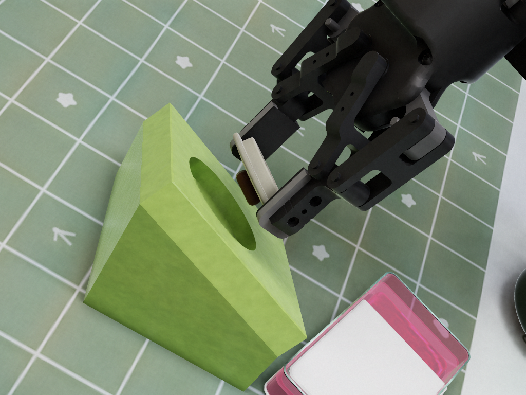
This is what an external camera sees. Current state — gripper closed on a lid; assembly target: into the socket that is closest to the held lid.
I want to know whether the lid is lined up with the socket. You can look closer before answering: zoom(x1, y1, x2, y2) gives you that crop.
zoom(150, 110, 350, 310)
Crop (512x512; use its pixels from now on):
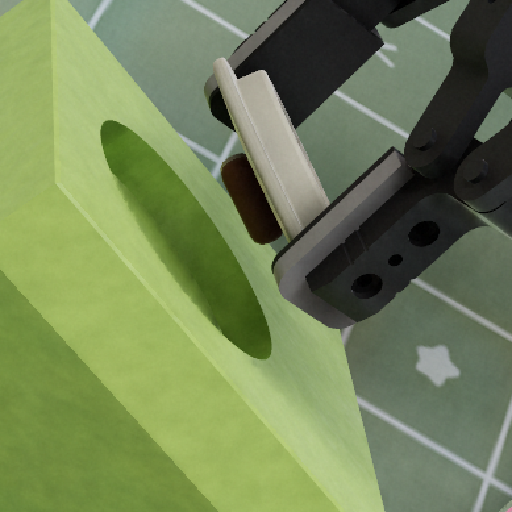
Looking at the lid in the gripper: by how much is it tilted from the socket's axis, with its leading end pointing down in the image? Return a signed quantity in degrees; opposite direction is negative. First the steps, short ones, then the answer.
Leading end at [235, 206]
10 mm back along its center line: [277, 186]
If it were straight, that would be at [273, 180]
The difference has a component of 7.3 px down in the image
At about 4.67 px/mm, that's 7.3 / 4.67 = 1.6 mm
Its rear end leans asin(1.6 / 10) = 9° that way, so its leading end points up in the image
So: -9
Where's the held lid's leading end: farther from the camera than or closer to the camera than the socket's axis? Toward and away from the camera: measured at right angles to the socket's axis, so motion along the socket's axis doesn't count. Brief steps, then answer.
Leading end at [235, 206], socket at [187, 239]
Gap along the axis ≈ 13.9 mm
Pushed straight in, it lands at [183, 242]
Its miss has a component of 5.2 px closer to the camera
Scale that way ≈ 1.04 px/mm
Offset = 5.2 / 1.04 = 5.0 mm
So: Closer
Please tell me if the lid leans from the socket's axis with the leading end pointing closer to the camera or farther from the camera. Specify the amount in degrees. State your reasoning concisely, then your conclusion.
If it were straight, the lid would be seen about 79° from end-on
It's seen about 87° from end-on
Its rear end leans 87 - 79 = 8° farther from the camera, so its leading end points closer to the camera
So: Closer, 8 deg
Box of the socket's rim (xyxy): [100, 120, 271, 359]
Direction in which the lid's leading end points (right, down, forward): [-0.90, 0.43, 0.04]
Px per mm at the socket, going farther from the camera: 1.0
